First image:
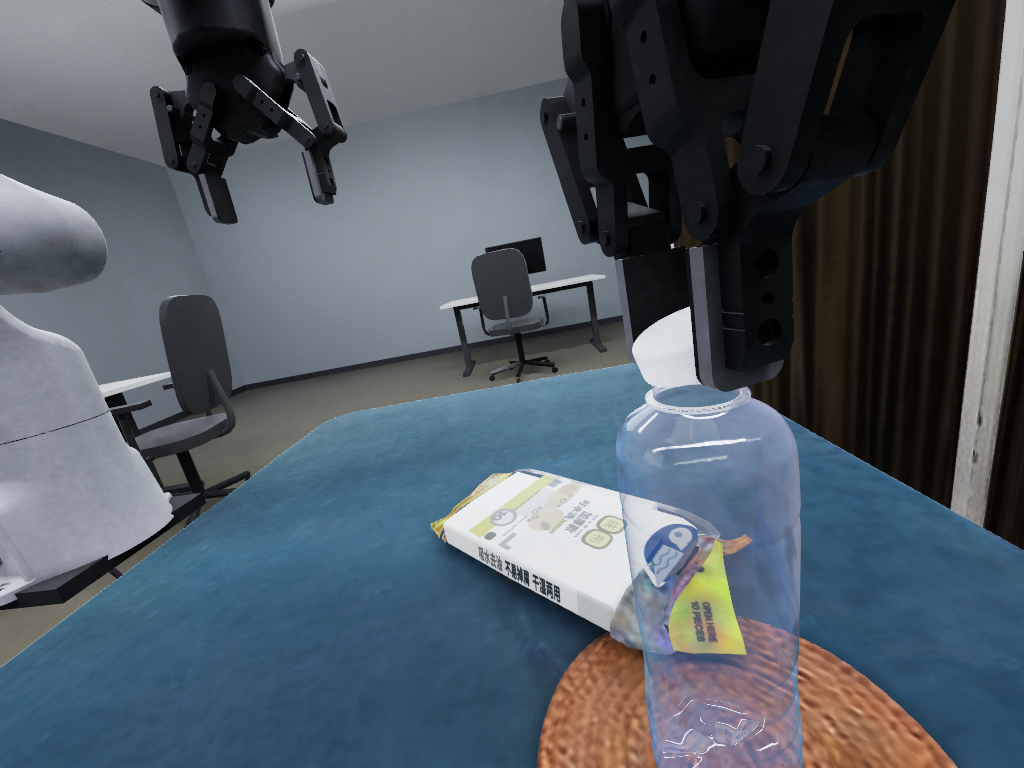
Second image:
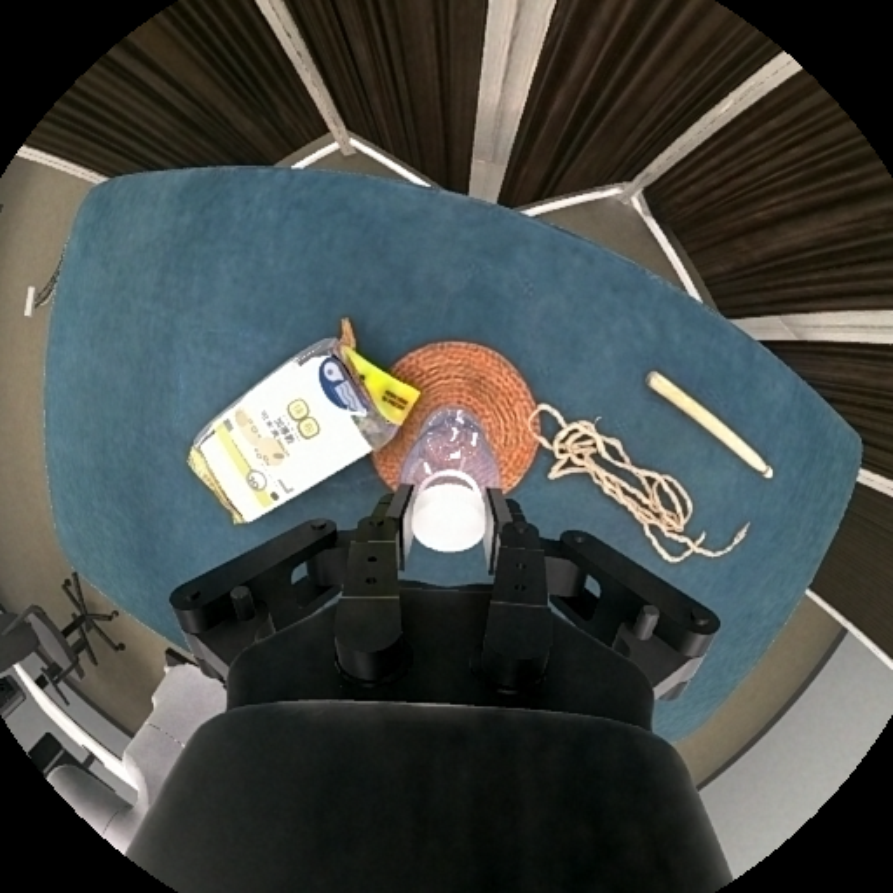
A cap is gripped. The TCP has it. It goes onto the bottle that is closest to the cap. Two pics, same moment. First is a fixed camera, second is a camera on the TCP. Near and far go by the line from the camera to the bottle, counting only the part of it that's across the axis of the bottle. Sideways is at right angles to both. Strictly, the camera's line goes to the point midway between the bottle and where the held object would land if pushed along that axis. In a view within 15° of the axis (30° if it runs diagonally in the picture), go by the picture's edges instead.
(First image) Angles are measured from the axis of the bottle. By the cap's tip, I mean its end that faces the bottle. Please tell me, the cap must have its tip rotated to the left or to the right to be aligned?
To the left.
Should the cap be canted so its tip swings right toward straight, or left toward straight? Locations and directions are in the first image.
Left
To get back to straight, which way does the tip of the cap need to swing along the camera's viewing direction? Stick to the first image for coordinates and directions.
Toward the camera
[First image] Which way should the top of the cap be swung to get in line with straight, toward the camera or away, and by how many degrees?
Away from the camera, 12°
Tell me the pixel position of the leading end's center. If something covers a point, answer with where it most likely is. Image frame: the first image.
[693, 357]
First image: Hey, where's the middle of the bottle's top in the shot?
[695, 392]
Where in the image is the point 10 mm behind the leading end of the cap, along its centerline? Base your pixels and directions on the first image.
[680, 330]
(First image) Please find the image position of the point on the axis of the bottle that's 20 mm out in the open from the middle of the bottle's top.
[690, 330]
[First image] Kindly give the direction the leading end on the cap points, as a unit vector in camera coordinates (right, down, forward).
[0.51, 0.81, 0.30]
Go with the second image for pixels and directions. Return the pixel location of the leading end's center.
[449, 511]
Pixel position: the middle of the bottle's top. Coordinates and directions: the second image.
[449, 501]
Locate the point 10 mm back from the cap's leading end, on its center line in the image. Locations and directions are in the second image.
[448, 527]
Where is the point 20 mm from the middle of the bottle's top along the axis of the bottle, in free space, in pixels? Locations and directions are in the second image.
[448, 519]
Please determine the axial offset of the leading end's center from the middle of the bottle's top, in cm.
1.15
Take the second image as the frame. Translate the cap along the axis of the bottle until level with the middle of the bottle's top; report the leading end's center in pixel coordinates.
[449, 501]
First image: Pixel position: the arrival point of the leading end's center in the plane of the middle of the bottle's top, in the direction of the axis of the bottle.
[695, 393]
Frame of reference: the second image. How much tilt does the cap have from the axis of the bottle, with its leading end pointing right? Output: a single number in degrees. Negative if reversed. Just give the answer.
0
